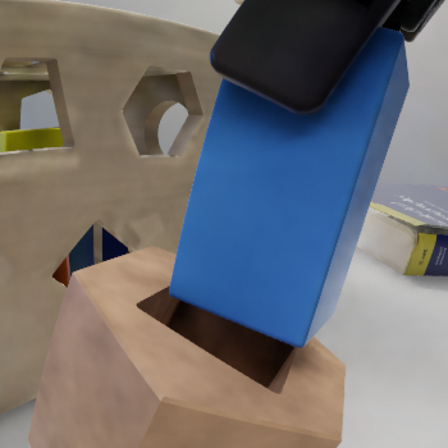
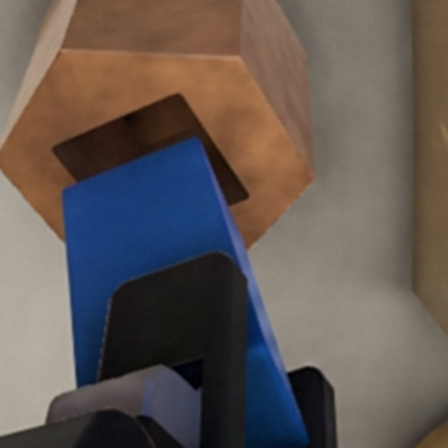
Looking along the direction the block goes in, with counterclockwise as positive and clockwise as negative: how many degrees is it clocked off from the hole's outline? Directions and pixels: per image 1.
-9.7°

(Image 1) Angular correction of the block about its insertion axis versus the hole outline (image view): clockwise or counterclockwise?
counterclockwise

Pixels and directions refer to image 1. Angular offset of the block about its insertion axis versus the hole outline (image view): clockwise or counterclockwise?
clockwise

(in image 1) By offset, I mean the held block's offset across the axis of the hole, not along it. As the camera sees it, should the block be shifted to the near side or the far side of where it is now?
the near side

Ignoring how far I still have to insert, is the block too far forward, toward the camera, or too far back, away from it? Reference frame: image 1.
It's too far back.

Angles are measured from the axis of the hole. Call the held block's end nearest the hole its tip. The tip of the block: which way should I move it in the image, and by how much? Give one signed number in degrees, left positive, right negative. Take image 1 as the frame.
14.3°

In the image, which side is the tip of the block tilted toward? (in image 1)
Right

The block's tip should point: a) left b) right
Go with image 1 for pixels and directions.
a

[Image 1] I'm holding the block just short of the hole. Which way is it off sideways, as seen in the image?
Right.

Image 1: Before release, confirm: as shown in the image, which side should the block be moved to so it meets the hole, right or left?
Left

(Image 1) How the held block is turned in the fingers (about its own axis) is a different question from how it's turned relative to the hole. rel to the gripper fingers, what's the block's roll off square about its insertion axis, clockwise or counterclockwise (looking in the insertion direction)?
clockwise

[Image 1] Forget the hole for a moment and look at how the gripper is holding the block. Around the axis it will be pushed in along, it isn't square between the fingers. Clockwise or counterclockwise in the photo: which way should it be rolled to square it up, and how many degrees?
counterclockwise, 10.5 degrees

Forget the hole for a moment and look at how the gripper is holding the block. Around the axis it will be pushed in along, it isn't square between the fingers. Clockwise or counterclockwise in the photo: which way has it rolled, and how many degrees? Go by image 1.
clockwise, 10.5 degrees
